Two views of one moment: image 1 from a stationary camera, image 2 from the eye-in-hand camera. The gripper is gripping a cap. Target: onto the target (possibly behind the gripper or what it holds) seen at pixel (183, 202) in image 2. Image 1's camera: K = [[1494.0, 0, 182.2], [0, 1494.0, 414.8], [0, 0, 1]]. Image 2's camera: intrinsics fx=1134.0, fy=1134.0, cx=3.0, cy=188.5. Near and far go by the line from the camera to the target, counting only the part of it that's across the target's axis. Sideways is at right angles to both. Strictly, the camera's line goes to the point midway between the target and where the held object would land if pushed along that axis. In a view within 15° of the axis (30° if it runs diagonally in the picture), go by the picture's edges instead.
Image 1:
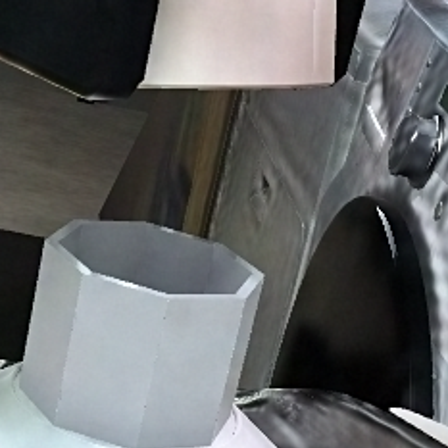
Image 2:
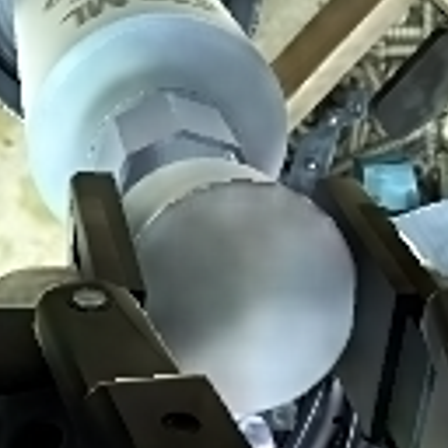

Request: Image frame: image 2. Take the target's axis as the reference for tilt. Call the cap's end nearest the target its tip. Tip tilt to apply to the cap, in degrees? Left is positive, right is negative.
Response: -6°

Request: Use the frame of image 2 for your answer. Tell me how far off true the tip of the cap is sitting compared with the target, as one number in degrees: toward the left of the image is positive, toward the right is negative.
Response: 6°

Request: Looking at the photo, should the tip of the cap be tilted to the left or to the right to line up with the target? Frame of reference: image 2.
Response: To the right.

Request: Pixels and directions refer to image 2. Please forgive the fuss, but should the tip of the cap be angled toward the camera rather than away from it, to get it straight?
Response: Yes

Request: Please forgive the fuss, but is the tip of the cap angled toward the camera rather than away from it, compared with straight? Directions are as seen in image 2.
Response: No
